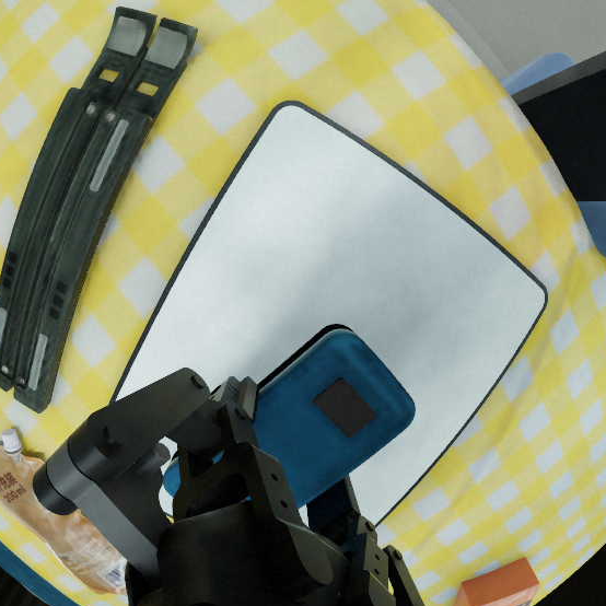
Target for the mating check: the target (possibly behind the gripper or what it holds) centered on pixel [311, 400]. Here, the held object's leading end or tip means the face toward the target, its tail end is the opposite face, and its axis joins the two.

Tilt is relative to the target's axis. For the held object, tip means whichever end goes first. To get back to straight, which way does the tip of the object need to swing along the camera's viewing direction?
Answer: Toward the camera
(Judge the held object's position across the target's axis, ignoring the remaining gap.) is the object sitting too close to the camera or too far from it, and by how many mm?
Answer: too close to the camera, 15.8 mm
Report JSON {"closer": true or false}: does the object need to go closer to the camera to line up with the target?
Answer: {"closer": false}
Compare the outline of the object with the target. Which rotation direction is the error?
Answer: Clockwise
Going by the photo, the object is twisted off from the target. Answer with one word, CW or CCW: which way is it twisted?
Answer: CW
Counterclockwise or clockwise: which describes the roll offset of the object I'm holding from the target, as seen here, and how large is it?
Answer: Clockwise, 17°.
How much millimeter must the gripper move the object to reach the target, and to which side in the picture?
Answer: 16.5 mm to the right
